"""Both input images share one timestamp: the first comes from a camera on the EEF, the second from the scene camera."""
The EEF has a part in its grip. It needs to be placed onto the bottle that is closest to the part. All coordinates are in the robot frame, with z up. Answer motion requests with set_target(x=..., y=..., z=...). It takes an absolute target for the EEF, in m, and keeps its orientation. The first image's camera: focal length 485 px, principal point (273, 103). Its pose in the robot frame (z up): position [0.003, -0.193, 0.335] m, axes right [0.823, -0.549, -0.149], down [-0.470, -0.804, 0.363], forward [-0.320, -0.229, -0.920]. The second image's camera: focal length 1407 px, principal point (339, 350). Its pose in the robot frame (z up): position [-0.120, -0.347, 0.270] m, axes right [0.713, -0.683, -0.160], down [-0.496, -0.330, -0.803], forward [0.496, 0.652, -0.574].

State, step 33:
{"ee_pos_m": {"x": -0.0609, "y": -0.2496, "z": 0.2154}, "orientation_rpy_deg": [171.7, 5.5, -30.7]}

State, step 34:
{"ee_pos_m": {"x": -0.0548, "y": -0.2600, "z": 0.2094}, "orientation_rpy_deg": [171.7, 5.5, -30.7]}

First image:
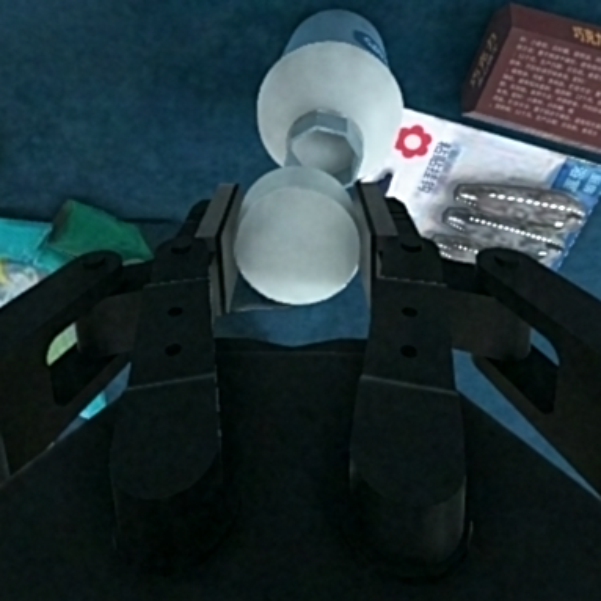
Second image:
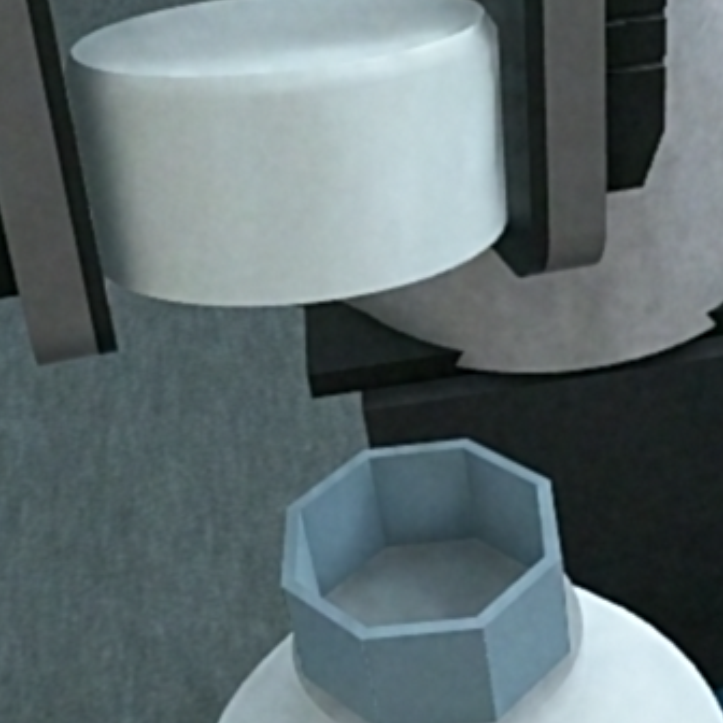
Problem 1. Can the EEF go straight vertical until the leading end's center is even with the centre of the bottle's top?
set_target(x=-0.0548, y=-0.2600, z=0.1707)
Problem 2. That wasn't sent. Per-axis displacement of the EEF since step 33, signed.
{"x": 0.0061, "y": -0.0104, "z": -0.0060}
